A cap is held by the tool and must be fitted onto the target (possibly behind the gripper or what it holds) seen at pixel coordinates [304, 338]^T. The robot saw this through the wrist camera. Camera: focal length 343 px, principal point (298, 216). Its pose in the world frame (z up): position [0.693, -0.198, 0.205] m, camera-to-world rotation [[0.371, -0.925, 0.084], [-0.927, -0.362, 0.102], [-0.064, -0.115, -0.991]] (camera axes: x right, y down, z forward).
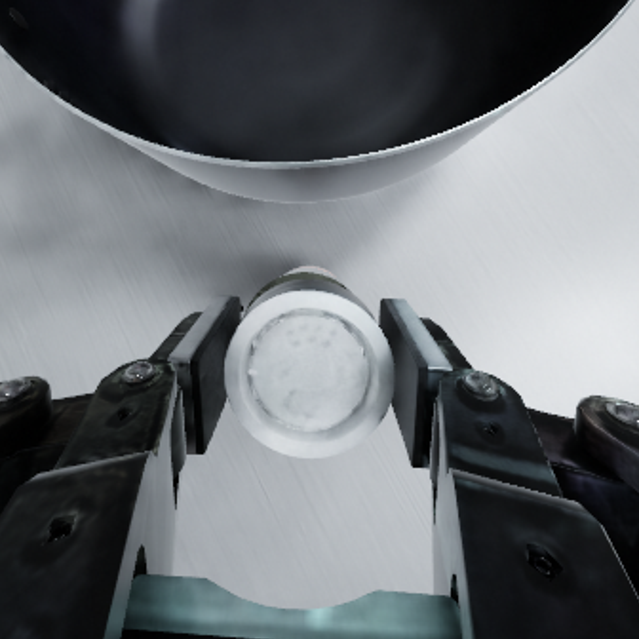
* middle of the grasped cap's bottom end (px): (308, 352)
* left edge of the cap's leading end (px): (234, 352)
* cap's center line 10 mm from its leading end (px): (308, 370)
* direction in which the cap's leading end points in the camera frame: [0.04, -0.05, 1.00]
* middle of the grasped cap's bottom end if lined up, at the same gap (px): (302, 348)

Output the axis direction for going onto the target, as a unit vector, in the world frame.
[0.00, 0.00, -1.00]

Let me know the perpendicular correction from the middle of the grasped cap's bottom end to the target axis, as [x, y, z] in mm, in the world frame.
[0.2, 1.8, 0.0]

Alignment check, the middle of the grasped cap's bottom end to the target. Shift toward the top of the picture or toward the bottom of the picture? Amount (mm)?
0.9 mm up

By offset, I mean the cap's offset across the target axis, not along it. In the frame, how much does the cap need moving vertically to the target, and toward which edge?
0.9 mm, toward the top edge

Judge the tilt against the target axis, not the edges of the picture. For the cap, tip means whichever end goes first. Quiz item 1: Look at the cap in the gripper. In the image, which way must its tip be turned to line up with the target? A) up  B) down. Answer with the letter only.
B

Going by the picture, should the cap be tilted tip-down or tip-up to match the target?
tip-down

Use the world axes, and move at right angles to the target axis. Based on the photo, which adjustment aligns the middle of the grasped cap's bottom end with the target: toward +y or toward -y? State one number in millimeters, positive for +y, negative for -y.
1.8

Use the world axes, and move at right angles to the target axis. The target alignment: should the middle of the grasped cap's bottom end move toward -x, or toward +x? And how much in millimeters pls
0.2 mm +x

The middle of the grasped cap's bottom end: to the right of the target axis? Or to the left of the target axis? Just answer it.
right

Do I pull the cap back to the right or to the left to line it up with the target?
left
